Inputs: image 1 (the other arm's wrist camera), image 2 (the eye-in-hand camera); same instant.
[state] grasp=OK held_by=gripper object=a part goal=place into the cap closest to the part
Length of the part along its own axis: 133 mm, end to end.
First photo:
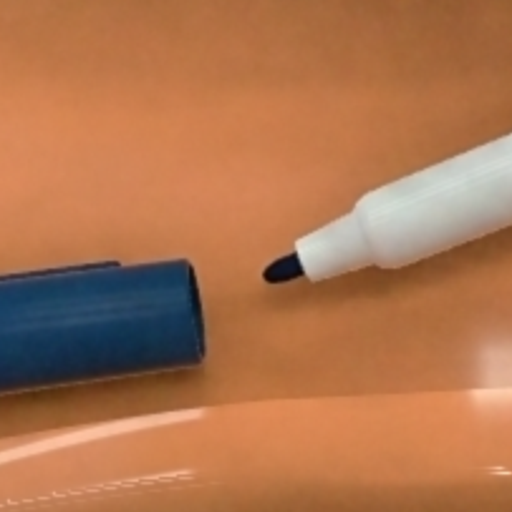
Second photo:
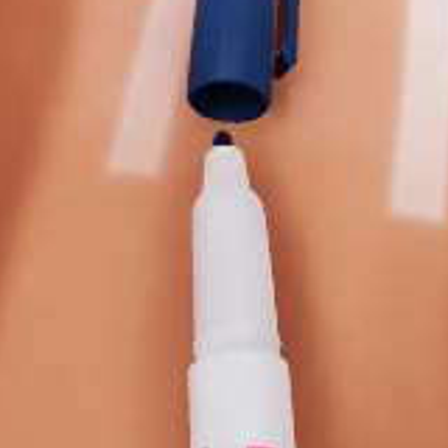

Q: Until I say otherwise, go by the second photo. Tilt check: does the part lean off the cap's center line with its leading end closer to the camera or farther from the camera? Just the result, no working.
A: Farther
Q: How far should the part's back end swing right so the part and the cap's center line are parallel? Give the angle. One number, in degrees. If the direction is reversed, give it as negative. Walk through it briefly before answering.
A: Leading end at (222, 131)
30 mm back along its center line: (237, 347)
If it were straight, that would be at (199, 371)
The difference has a component of 34.0 px right
At about 9.62 px/mm, that's 34.0 / 9.62 = 3.5 mm
Its back end leans asin(3.5 / 30) = 7° that way, so its leading end points left
So: -7
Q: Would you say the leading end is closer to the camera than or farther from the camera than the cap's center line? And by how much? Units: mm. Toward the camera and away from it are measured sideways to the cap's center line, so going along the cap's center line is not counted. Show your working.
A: The second photo: leading end at (222, 131), cap at (228, 102)
The first photo: leading end at (262, 277), cap at (197, 311)
Let g be the gap along the axis, d the offset away from the second photo's camera, and s the offset to the right in the second photo
s ≈ -0.5 mm
In the second photo it looks 3.6 mm out along the axis: 0.84 g + 0.54 d = 3.6
In the first photo it looks -2.5 mm across the axis (down is positive): 0.6 d - 0.8 s = -2.5
Solving: g = 7.4 mm, d = -4.8 mm
So: 4.8 mm closer
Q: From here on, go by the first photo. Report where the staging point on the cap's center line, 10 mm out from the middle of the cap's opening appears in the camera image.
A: (295, 298)
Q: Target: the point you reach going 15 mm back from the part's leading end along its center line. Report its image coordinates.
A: (403, 222)
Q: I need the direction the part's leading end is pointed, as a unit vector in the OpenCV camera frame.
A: [-0.93, 0.36, 0.08]
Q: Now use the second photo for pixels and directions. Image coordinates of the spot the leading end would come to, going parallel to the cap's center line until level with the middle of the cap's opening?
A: (226, 82)
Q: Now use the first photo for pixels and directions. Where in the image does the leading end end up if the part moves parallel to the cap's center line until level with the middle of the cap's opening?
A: (189, 287)
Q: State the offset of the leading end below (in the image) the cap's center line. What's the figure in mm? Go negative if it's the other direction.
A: -2.5
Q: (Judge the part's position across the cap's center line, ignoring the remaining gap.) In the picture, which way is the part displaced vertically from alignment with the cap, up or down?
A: Up
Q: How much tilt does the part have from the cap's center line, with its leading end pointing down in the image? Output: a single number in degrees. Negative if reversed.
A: 14
